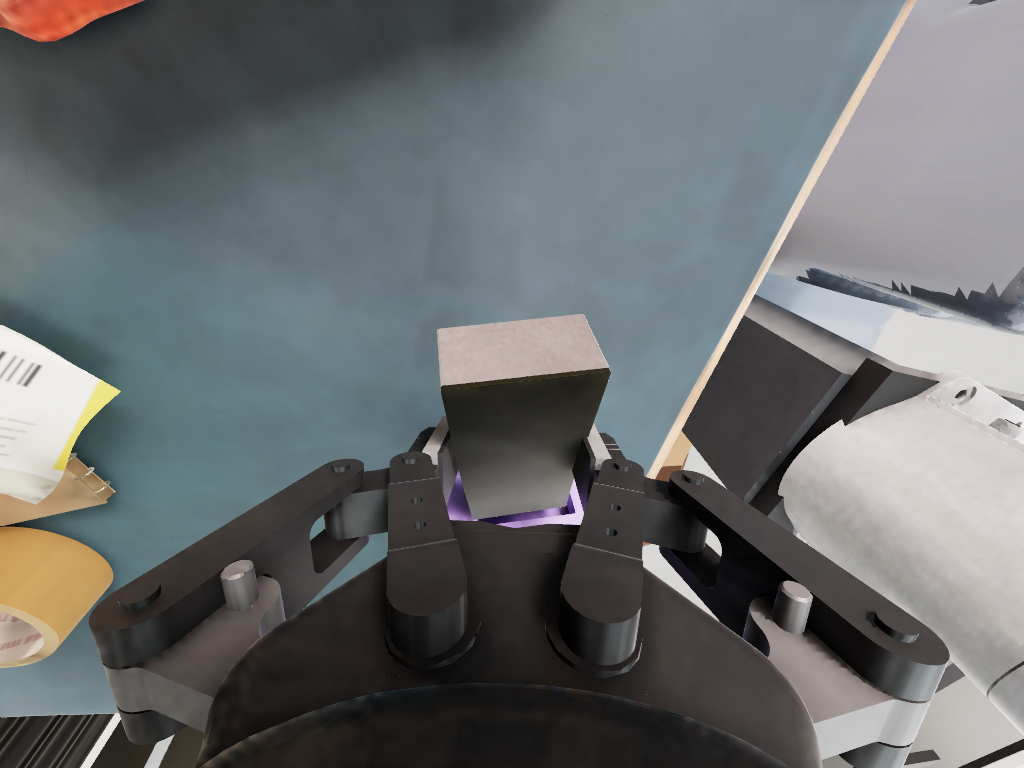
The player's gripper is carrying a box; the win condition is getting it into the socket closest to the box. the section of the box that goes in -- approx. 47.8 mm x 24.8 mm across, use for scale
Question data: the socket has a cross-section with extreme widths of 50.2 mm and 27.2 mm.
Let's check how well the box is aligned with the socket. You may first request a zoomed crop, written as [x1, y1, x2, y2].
[390, 300, 680, 590]
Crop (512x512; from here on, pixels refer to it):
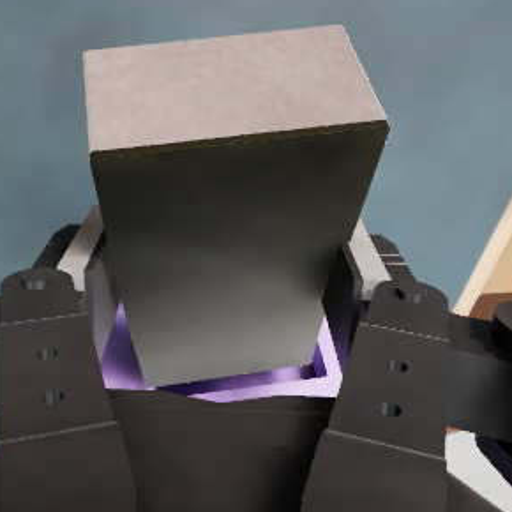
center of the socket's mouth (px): (234, 342)
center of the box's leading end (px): (222, 334)
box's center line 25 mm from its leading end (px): (224, 299)
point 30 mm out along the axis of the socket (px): (235, 300)
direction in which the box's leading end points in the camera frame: [0.00, 0.60, 0.80]
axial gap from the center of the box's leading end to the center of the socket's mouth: 1 mm
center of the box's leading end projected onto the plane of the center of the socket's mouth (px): (222, 336)
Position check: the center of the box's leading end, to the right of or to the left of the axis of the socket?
left
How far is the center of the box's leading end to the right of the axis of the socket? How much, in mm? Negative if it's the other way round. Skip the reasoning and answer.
-3
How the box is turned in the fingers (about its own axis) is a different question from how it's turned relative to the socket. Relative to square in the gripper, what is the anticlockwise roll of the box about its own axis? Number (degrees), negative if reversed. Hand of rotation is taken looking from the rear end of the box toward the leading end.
+10
